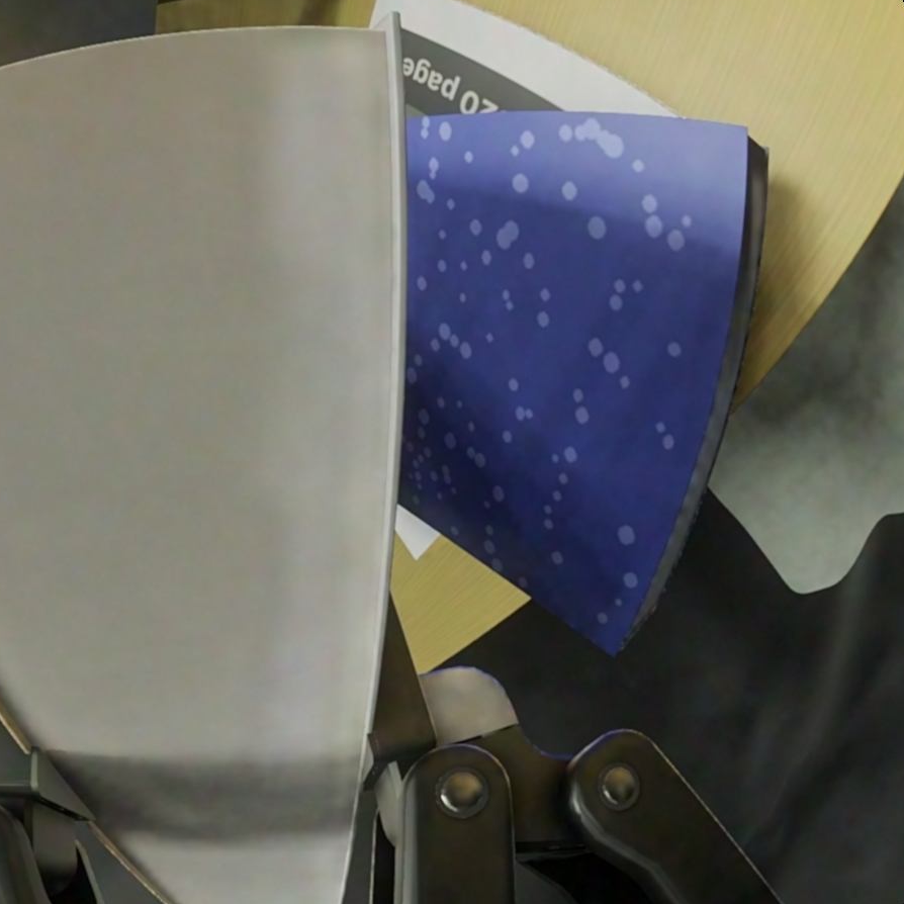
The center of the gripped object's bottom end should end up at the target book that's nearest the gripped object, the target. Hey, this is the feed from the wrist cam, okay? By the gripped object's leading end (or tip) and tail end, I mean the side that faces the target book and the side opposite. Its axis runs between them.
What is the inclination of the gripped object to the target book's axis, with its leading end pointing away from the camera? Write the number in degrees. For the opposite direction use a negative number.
-21.6

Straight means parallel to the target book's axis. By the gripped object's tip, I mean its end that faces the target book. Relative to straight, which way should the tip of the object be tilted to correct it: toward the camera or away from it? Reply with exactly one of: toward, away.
away

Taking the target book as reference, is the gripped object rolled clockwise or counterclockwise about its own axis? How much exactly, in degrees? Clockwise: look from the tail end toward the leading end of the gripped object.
0.5 degrees counterclockwise

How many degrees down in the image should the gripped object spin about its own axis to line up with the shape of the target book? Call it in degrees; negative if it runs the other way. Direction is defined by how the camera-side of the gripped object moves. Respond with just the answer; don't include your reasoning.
0.5

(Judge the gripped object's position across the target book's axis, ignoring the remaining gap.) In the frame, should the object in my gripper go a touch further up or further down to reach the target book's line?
up

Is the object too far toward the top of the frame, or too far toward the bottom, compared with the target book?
Too far toward the bottom

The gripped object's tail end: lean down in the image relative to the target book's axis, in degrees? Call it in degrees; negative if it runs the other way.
-12.1
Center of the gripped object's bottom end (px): (272, 414)
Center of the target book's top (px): (400, 332)
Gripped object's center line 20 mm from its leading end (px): (213, 419)
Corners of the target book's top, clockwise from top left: (240, 145), (748, 125), (614, 659), (268, 416)
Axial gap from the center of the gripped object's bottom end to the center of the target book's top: 62.7 mm
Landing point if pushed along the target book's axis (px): (410, 369)
